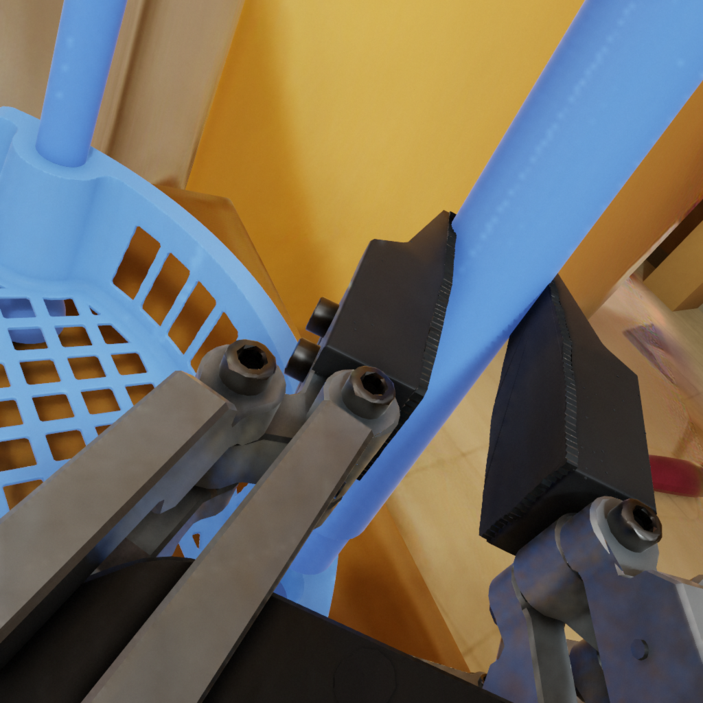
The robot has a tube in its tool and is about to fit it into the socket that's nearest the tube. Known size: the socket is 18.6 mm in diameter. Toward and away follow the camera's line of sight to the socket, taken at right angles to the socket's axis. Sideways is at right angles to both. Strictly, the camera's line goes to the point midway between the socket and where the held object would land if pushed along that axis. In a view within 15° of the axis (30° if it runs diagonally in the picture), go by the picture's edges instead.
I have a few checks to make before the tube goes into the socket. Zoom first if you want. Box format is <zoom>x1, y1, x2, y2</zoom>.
<zoom>220, 520, 370, 670</zoom>
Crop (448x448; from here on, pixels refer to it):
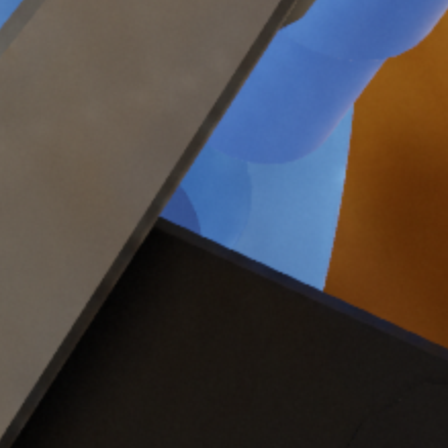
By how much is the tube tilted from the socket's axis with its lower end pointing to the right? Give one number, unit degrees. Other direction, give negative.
+4
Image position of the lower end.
(247, 80)
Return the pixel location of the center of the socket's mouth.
(163, 176)
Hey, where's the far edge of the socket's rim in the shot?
(214, 115)
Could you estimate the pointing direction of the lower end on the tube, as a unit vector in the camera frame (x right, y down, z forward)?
[-0.41, 0.72, 0.56]
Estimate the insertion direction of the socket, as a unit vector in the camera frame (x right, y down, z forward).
[-0.46, 0.68, 0.57]
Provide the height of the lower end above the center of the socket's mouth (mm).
18.5
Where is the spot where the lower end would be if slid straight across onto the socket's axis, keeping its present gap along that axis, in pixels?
(241, 81)
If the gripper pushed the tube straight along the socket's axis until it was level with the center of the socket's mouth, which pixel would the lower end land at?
(168, 175)
